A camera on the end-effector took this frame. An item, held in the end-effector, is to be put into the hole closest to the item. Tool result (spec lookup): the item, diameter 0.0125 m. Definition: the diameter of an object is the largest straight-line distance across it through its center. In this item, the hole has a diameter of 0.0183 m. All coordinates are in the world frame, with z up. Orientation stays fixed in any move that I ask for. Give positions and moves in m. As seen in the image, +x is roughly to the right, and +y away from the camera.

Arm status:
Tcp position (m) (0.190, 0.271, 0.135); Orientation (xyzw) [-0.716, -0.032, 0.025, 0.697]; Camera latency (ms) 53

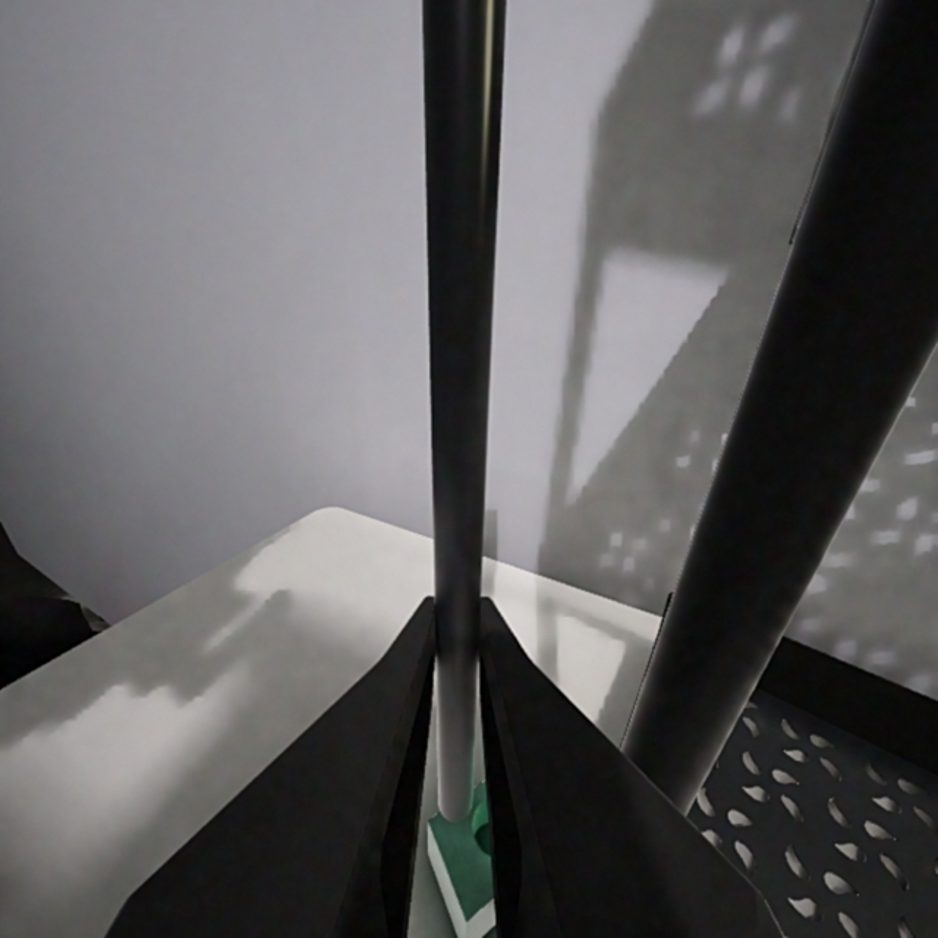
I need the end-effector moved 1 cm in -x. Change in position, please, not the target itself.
(-0.010, 0.000, 0.000)
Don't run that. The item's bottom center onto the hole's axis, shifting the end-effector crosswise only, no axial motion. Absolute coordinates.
(0.206, 0.273, 0.135)
